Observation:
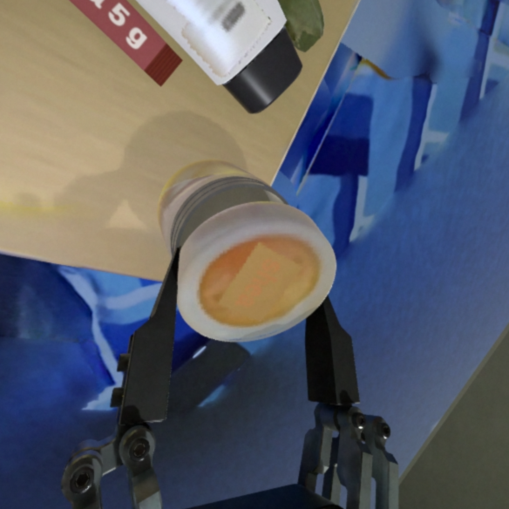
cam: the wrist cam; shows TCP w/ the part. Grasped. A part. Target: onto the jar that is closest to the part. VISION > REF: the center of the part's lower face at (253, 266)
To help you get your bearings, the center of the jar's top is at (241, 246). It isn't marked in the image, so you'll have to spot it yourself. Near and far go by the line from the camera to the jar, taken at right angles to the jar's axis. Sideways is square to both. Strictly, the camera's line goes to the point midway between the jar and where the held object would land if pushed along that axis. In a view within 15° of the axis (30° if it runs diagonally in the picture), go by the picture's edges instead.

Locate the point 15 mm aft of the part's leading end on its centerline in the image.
(261, 289)

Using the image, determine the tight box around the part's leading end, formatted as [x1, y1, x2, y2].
[175, 200, 322, 316]

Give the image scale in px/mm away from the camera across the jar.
1.7

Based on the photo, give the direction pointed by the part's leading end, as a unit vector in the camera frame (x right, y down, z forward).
[-0.27, -0.54, 0.80]

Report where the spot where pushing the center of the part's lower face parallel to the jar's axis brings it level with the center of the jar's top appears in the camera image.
(245, 256)

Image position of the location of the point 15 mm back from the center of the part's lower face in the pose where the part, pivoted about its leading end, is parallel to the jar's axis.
(267, 283)

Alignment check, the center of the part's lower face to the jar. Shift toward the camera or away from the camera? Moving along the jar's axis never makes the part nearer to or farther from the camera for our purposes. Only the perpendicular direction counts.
toward

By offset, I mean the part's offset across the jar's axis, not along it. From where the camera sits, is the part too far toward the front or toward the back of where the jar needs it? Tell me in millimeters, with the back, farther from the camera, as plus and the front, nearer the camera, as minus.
+7 mm

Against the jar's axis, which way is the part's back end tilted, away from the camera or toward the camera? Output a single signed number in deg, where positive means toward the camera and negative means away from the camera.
-3.3

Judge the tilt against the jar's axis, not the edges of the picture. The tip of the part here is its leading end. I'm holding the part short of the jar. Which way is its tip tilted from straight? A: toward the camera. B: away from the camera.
A

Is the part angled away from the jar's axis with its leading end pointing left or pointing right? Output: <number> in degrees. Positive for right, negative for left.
13.6

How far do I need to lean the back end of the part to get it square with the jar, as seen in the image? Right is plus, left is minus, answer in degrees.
13.6°
